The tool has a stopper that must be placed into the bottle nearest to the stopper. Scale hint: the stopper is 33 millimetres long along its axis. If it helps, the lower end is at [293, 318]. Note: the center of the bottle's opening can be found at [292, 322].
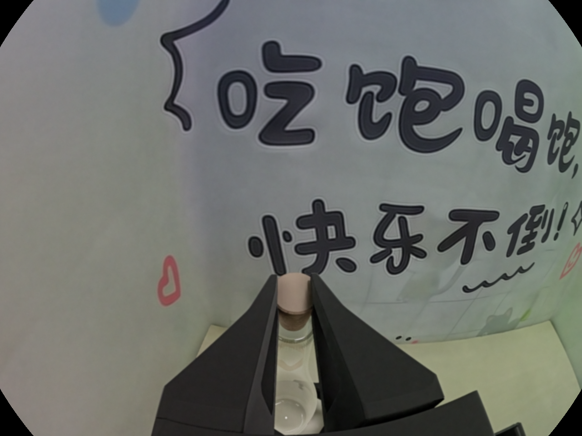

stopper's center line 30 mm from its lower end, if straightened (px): [294, 284]
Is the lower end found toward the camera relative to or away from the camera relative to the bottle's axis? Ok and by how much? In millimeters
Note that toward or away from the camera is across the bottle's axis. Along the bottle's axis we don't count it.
away, 0.8 mm
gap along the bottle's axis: 2.9 mm
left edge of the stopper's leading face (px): [278, 317]
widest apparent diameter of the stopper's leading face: 29 px
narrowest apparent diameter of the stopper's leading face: 26 px
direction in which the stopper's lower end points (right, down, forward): [-0.03, 0.73, 0.68]
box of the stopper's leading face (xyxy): [278, 306, 307, 331]
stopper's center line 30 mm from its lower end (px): [295, 294]
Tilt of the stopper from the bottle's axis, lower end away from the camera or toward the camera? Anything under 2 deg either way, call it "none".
away
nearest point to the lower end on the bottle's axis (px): [292, 319]
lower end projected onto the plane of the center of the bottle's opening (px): [292, 321]
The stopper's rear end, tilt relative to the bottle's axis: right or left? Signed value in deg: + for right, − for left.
1
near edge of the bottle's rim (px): [291, 338]
